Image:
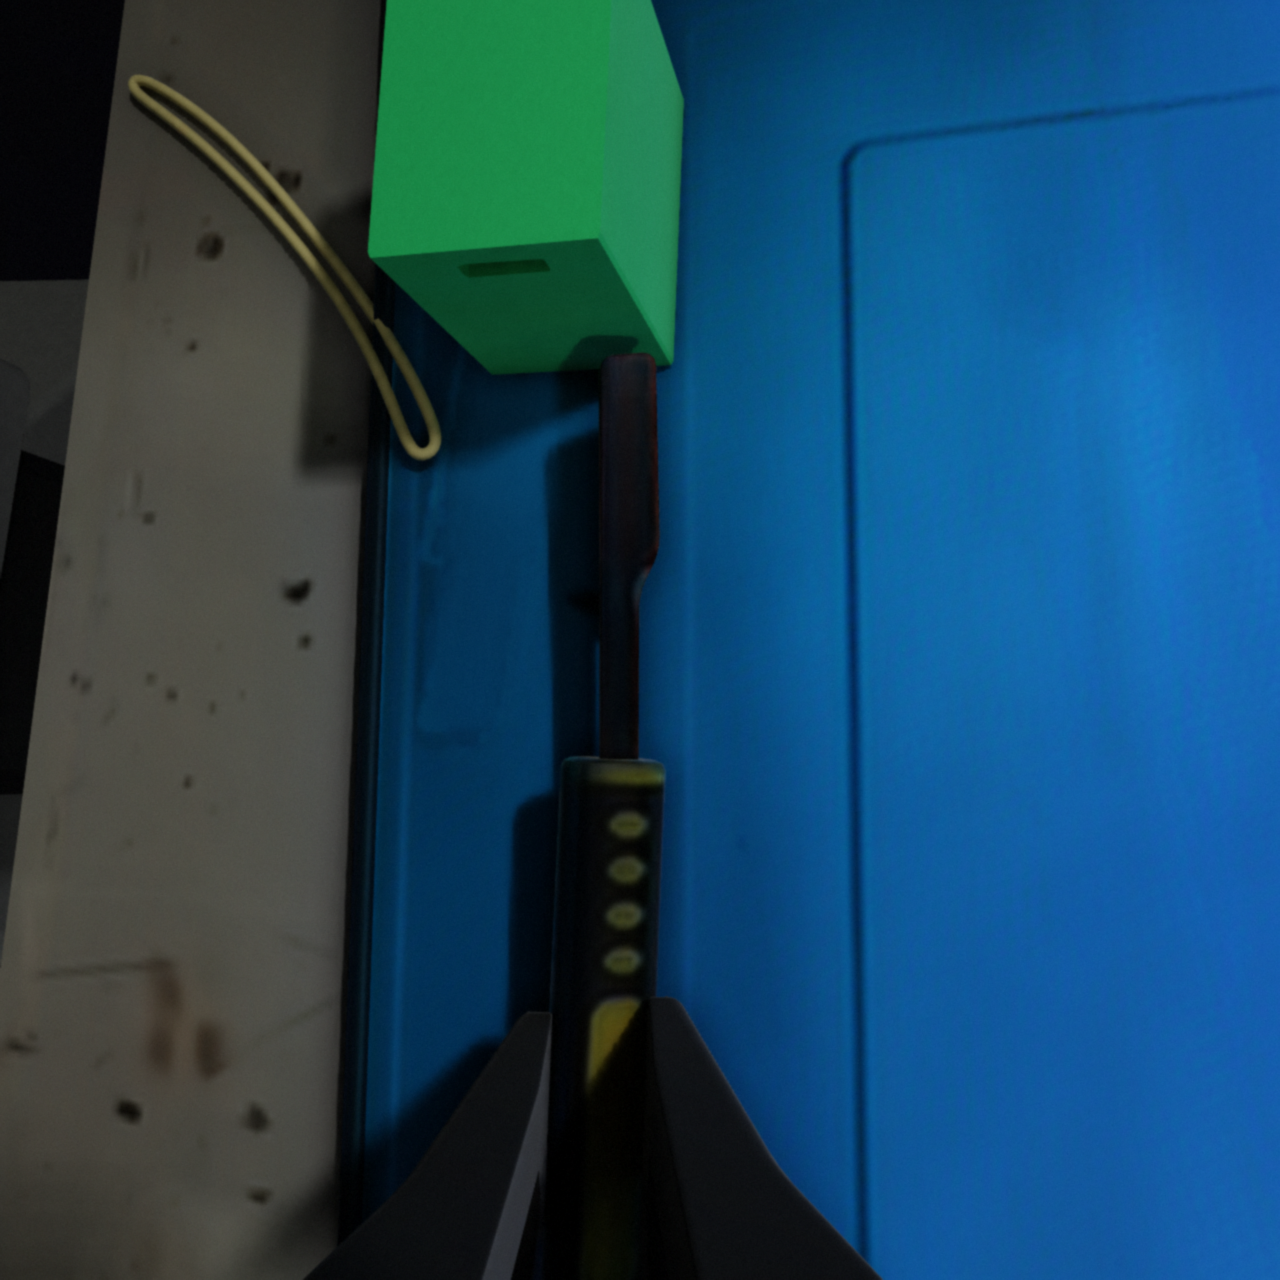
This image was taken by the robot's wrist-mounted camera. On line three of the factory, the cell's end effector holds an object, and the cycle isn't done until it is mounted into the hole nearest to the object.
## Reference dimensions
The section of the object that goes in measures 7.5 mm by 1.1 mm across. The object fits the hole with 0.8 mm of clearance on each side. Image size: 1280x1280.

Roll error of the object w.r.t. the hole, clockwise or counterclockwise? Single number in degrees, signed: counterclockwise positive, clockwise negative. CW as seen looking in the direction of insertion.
-31
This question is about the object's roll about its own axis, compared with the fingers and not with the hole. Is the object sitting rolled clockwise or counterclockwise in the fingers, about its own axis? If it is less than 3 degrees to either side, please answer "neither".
Clockwise
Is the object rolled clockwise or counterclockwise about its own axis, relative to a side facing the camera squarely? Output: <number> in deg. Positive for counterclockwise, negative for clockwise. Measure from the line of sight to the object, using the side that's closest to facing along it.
-16
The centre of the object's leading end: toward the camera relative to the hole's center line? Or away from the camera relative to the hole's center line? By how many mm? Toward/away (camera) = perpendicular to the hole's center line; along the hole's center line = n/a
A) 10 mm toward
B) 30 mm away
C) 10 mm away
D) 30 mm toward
C
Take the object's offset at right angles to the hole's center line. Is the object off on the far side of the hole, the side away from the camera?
Yes
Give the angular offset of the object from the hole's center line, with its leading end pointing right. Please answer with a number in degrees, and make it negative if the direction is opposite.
-1
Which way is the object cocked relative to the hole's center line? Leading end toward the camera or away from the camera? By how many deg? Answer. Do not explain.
Toward, 3 degrees
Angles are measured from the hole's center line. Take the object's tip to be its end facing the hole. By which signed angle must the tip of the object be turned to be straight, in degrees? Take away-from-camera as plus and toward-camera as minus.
+3°
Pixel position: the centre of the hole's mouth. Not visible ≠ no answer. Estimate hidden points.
(503, 268)
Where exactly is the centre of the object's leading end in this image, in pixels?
(629, 351)
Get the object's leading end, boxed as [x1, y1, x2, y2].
[601, 346, 657, 356]
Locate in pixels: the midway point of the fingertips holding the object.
(598, 1053)
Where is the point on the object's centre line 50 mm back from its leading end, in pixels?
(612, 812)
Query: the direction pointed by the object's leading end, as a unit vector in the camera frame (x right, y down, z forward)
[0.04, -1.00, 0.06]
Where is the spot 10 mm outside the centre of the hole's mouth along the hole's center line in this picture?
(497, 365)
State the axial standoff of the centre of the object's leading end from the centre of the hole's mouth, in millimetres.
4 mm
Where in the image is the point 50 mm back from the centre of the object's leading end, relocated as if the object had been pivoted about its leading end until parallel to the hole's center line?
(608, 814)
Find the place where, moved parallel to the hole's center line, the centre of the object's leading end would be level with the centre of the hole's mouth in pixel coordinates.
(630, 320)
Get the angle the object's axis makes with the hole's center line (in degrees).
3 degrees
